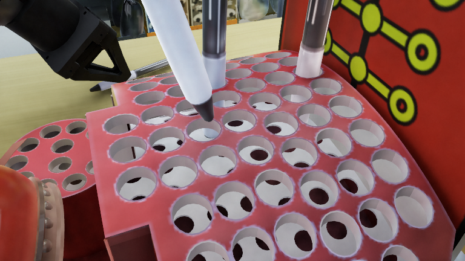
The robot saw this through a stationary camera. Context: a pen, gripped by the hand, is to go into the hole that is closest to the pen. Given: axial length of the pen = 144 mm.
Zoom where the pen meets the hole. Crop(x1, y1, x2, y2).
crop(150, 50, 250, 150)
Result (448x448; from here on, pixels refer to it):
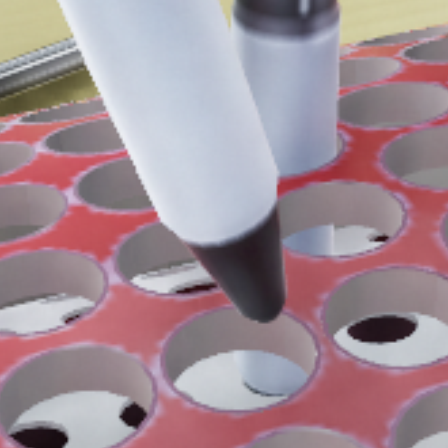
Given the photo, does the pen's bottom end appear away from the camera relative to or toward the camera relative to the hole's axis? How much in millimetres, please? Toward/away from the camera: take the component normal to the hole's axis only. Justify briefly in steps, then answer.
Bottom at [267, 313], hole at [242, 357]
Gap along the axis ≈ 3.1 mm
Pushed straight in, it lands at [268, 341]
Its miss has a component of 15.4 px away from the camera
Scale that way ≈ 7.65 px/mm
Offset = 15.4 / 7.65 = 2.0 mm
Answer: away, 2.0 mm
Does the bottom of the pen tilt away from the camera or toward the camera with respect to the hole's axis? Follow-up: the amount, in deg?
away, 1°
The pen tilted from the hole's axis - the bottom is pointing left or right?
right
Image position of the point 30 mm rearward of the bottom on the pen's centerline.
[146, 18]
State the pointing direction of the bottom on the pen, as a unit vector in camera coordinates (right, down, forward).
[0.26, 0.70, 0.66]
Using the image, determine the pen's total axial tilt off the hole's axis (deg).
16°
